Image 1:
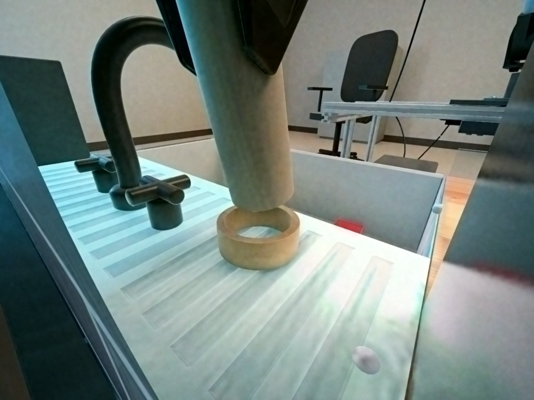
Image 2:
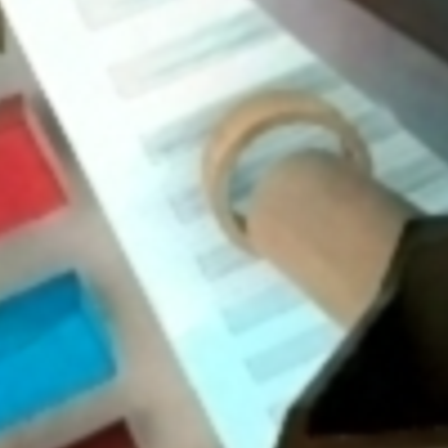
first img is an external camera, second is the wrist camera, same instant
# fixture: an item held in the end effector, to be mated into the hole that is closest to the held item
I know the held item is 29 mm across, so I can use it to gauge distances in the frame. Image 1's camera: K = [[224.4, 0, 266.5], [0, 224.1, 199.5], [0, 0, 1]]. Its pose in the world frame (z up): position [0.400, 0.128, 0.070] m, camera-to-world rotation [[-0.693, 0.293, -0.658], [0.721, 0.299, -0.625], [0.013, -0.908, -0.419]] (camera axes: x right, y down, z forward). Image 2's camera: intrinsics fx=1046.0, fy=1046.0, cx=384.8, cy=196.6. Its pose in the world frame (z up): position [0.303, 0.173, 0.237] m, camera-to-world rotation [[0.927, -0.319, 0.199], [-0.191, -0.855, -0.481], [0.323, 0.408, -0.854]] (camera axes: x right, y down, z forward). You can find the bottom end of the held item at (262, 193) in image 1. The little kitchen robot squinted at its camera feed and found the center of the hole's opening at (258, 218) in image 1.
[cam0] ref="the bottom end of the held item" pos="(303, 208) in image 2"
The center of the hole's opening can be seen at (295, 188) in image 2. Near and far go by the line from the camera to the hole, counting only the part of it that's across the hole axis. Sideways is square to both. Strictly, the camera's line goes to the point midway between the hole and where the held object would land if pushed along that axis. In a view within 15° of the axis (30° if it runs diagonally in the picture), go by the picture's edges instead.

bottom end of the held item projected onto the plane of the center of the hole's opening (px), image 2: (289, 184)
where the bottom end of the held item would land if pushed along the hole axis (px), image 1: (262, 218)
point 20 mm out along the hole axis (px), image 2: (317, 224)

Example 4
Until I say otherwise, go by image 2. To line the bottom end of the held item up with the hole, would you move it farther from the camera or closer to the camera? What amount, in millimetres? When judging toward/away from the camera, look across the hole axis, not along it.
farther, 1.8 mm

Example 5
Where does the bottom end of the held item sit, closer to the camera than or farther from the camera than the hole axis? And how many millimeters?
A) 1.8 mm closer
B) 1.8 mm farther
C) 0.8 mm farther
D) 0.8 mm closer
A
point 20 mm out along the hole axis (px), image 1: (258, 180)
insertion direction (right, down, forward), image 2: [-0.32, -0.41, 0.85]
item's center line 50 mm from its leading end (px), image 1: (239, 70)
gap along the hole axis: 13.8 mm

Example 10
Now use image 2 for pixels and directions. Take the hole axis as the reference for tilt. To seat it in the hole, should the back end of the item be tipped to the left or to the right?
left
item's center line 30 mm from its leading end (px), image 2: (370, 259)
